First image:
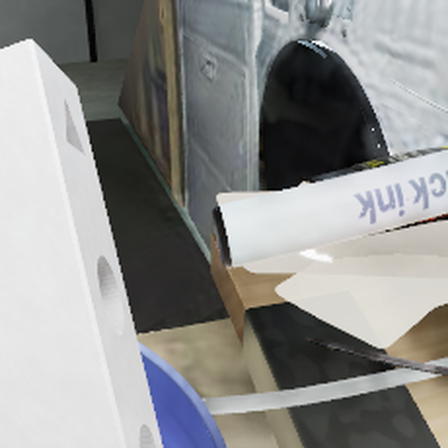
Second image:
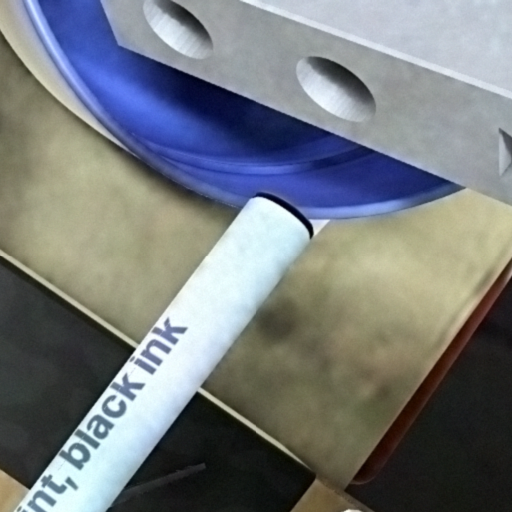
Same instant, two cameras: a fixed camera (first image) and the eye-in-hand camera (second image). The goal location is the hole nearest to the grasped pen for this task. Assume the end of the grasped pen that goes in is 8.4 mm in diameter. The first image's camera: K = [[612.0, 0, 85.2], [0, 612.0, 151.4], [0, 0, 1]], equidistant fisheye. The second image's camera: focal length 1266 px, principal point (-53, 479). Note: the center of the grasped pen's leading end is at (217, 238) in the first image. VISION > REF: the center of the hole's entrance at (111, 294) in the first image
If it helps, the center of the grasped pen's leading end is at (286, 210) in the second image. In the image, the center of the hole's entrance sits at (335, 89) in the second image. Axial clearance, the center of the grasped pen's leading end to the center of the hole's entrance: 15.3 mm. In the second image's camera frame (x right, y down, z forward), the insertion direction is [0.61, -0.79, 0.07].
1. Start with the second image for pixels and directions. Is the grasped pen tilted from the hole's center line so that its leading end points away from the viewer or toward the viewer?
toward
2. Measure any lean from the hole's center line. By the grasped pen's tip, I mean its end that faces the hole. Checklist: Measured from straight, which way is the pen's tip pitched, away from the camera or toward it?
The tip is pitched 7° toward the camera.
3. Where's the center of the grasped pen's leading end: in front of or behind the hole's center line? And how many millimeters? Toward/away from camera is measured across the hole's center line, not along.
in front, 0.4 mm
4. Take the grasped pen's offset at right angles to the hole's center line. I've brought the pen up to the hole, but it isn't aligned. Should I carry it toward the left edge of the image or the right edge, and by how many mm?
The left edge, 3.9 mm
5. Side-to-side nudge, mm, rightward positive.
-3.9 mm
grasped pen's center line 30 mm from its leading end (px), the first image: (426, 187)
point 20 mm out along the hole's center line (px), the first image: (260, 254)
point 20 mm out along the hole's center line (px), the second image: (233, 223)
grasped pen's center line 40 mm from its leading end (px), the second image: (75, 490)
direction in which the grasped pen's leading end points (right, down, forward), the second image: [0.60, -0.80, -0.05]
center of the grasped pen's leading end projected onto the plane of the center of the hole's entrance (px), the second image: (364, 107)
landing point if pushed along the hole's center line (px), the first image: (107, 268)
